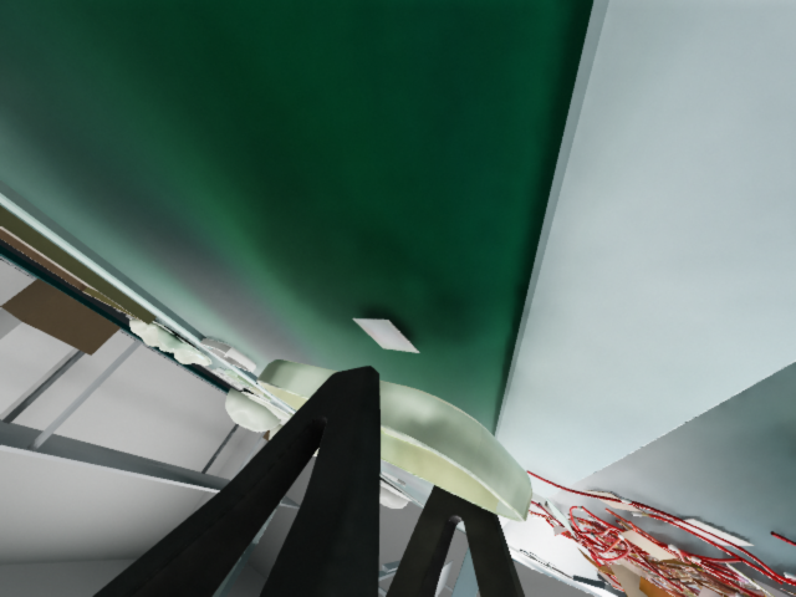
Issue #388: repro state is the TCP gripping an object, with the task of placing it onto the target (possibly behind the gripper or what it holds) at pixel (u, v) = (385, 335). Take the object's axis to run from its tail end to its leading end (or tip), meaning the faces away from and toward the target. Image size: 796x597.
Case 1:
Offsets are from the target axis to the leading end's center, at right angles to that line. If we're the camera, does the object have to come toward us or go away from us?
away from us
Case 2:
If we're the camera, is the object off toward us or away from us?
toward us
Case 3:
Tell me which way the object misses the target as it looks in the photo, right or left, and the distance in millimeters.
Right, 11.2 millimeters
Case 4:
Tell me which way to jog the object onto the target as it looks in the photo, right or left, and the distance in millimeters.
Left, 11.2 millimeters
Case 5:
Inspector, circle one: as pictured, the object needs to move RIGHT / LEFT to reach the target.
Left
